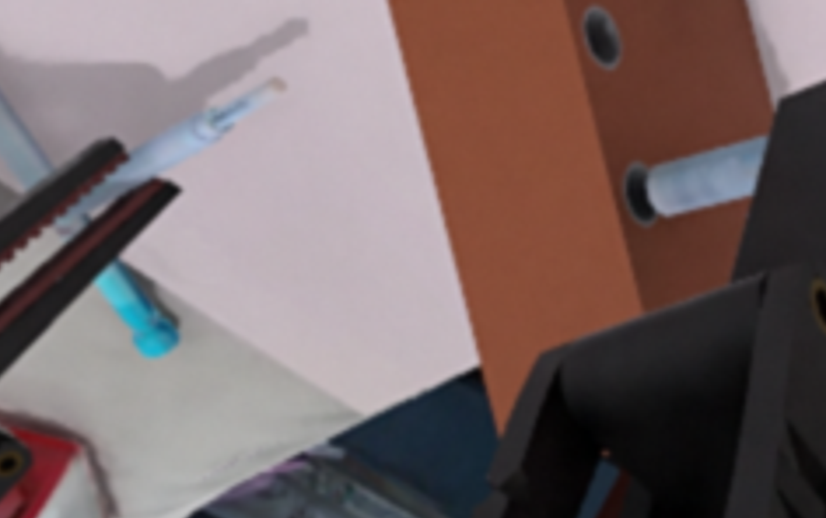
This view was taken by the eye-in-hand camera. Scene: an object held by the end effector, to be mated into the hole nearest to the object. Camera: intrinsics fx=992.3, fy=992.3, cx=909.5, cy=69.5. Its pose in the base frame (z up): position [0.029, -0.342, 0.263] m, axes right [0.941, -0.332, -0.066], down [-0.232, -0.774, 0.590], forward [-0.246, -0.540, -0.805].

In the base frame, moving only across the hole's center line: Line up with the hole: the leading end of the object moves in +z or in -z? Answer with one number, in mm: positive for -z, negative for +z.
2.0

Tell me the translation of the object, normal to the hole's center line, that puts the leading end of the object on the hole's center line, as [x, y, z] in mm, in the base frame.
[0.0, -1.3, -2.0]

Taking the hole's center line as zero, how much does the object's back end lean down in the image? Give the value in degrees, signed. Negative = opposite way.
-1

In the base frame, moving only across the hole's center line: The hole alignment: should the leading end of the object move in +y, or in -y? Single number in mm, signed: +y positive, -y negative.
-1.3

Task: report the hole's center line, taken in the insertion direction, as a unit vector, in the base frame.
[-1.00, 0.00, 0.00]

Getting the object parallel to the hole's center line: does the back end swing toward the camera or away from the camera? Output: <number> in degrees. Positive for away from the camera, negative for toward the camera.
8

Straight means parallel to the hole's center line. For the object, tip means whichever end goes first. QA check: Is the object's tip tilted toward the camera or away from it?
The tip is tilted 8° away from the camera.

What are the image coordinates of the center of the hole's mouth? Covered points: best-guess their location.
(642,194)

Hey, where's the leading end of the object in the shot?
(663,190)

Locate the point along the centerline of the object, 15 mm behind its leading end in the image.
(723,174)

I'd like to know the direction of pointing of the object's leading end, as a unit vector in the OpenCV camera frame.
[-0.89, 0.25, 0.37]

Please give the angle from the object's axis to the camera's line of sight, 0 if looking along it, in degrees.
53

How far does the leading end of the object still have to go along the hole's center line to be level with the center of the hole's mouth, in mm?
6.4 mm

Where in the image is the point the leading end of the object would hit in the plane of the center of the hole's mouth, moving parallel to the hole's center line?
(636,196)
